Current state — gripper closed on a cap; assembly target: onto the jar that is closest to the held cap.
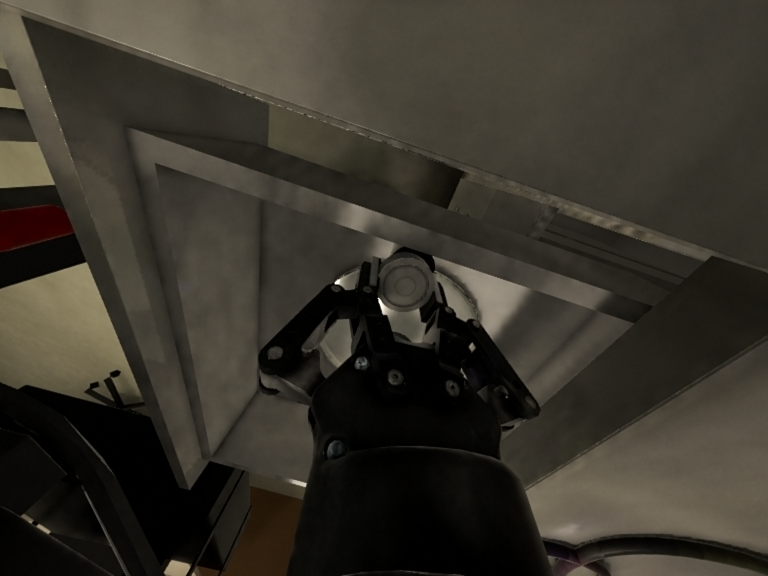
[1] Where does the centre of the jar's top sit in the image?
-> (411, 267)
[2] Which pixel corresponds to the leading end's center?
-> (402, 279)
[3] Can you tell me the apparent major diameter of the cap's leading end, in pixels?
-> 56
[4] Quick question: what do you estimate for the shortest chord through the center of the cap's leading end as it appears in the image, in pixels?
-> 50
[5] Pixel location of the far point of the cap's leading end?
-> (402, 303)
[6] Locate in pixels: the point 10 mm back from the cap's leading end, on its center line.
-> (404, 284)
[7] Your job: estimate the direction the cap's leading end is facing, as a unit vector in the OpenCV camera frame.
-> [-0.06, -0.43, 0.90]
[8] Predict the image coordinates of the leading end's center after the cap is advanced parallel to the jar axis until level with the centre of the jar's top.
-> (404, 262)
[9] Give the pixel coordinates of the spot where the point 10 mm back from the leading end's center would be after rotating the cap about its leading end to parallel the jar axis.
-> (402, 285)
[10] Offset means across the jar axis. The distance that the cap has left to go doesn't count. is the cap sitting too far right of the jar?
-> no
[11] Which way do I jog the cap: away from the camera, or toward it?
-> away
